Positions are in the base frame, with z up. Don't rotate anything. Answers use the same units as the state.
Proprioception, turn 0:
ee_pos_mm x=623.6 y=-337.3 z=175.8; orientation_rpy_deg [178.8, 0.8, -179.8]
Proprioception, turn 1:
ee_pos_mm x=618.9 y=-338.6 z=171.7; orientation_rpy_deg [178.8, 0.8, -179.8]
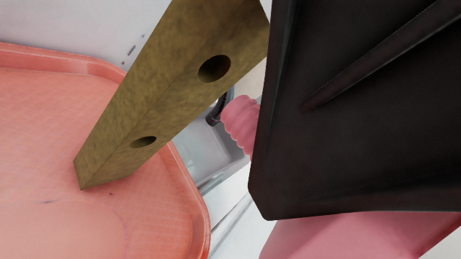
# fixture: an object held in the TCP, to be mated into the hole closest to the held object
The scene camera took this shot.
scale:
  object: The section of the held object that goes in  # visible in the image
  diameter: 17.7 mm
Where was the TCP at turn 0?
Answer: x=623.6 y=-337.3 z=175.8
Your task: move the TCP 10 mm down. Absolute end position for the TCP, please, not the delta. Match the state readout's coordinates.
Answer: x=618.9 y=-338.6 z=161.7
